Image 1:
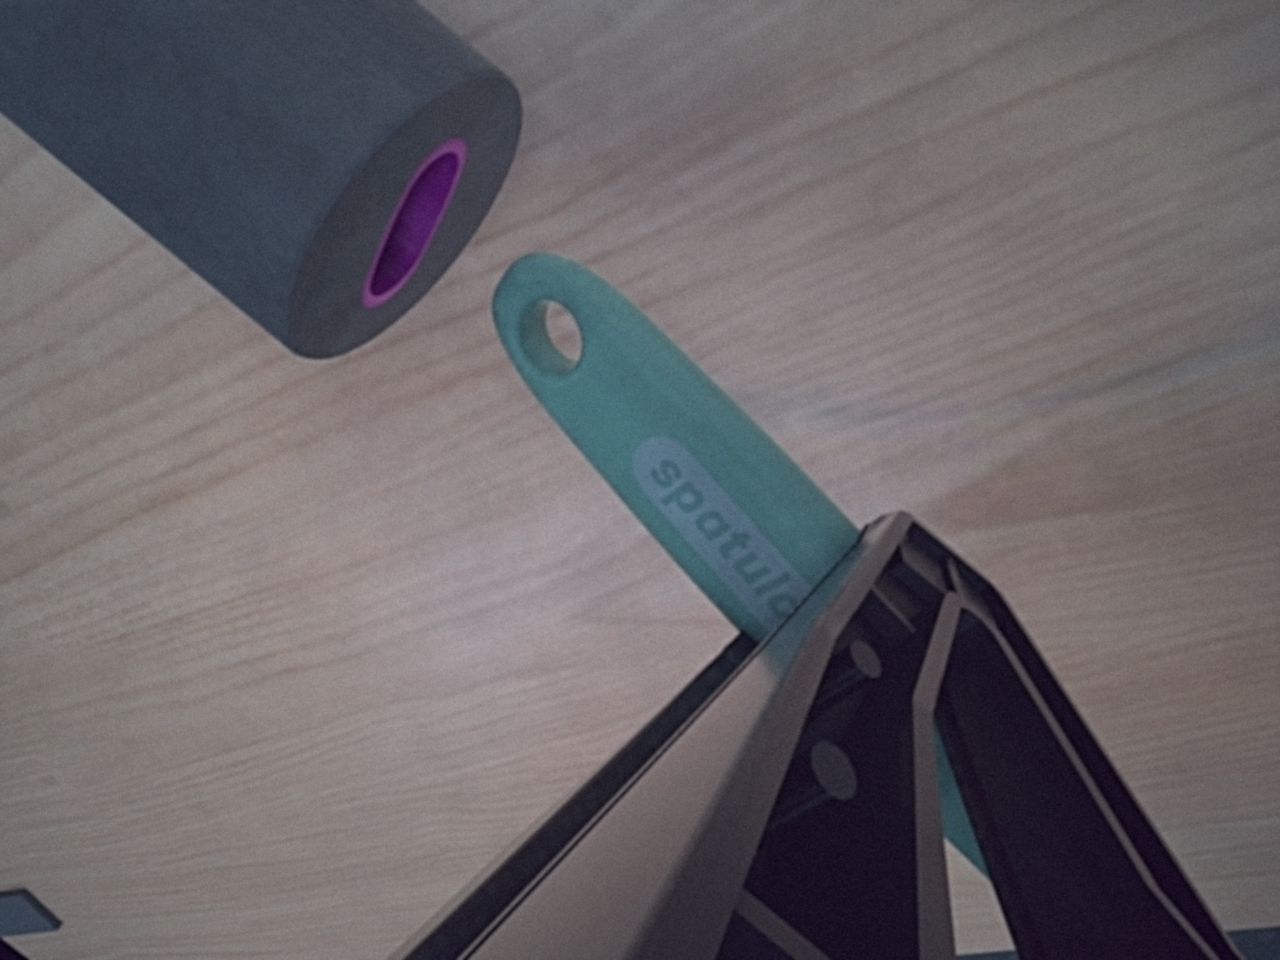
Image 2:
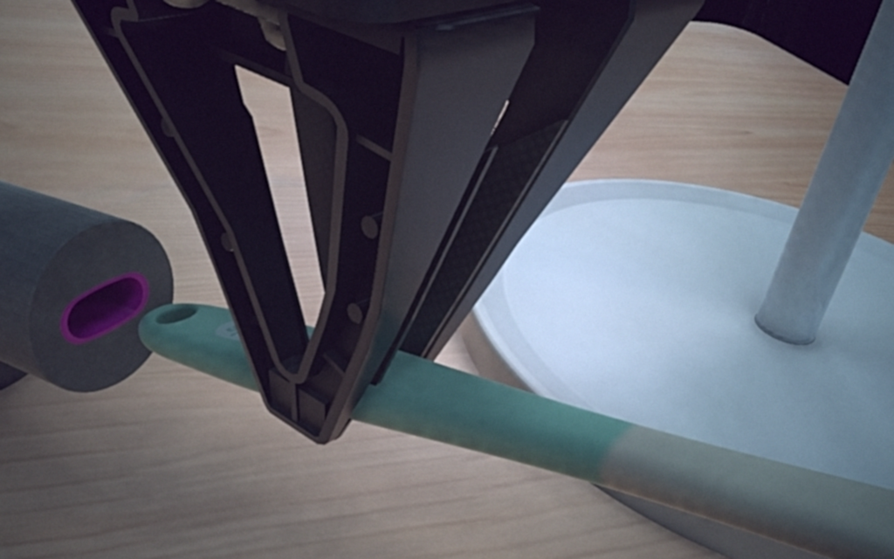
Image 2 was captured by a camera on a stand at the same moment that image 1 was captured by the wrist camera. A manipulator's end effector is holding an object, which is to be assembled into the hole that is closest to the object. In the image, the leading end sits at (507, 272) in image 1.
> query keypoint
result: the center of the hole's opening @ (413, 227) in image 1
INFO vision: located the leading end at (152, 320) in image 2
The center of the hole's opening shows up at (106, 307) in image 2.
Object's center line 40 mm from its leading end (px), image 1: (781, 564)

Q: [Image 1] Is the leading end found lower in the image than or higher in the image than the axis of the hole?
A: Higher

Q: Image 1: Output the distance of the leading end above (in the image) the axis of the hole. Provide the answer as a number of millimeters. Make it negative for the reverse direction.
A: +2.6
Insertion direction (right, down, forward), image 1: [-0.77, -0.63, 0.00]
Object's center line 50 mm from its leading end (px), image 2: (337, 372)
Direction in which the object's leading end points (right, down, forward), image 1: [-0.68, -0.73, 0.06]
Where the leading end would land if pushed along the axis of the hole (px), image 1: (427, 206)

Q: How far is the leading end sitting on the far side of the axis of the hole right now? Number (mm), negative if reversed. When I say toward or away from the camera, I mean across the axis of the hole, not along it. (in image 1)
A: -0.4
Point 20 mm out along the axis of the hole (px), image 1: (565, 352)
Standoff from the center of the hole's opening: 10.5 mm

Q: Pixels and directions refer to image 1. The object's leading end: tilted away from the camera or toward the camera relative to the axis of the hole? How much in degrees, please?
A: Away, 4°

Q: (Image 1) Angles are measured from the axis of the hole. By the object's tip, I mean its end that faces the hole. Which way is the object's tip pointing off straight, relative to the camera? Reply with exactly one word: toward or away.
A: away
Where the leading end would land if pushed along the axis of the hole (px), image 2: (116, 307)

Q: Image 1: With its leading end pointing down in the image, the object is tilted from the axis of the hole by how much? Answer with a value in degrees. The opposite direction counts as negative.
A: -7

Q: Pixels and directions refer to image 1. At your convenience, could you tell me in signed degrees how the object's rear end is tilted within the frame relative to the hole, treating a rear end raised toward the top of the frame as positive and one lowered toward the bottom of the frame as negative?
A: -7°

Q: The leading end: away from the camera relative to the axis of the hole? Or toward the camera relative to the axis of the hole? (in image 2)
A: Away

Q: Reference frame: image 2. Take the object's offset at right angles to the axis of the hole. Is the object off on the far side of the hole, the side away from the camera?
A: Yes

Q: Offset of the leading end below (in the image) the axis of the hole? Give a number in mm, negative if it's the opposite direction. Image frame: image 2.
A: -0.8
